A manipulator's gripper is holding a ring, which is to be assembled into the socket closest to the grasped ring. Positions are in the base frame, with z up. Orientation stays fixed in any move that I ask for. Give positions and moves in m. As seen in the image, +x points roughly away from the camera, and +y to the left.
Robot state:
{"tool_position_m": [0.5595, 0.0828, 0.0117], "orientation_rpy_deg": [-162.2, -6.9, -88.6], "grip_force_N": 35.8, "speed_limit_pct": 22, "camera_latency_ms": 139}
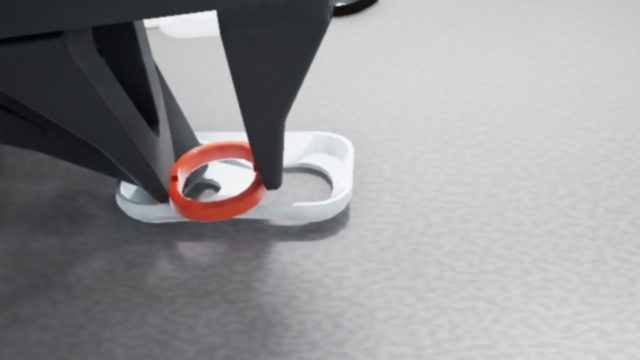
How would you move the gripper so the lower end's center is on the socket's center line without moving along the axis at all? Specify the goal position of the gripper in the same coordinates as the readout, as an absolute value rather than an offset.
[0.5741, 0.0806, 0.0117]
